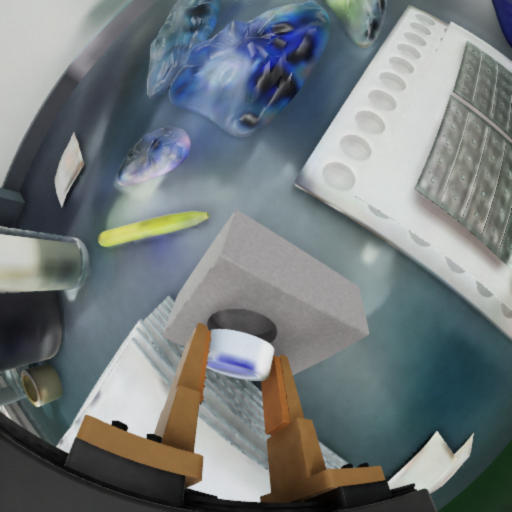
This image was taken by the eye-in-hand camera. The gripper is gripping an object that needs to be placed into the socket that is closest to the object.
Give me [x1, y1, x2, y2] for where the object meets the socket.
[210, 290, 330, 410]
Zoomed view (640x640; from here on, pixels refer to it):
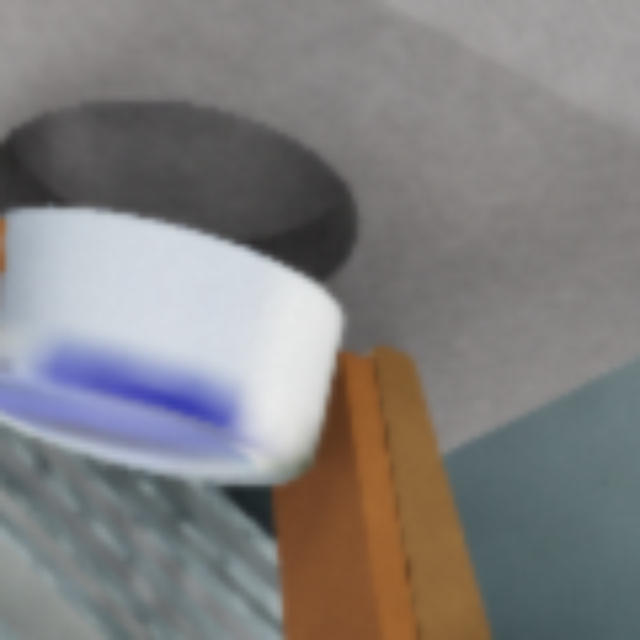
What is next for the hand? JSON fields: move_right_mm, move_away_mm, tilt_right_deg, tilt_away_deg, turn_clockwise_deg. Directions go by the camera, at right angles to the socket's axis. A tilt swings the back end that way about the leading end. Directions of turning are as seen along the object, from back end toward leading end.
{"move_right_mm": -0.2, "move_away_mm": -0.3, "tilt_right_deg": 5, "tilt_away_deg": -13, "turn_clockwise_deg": 0}
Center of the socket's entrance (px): (170, 216)
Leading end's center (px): (161, 286)
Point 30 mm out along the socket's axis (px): (117, 536)
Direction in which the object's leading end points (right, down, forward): [0.22, -0.77, 0.60]
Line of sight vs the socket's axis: 57 degrees
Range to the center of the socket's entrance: 12.0 cm
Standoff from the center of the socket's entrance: 6.9 mm
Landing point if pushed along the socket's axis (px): (171, 219)
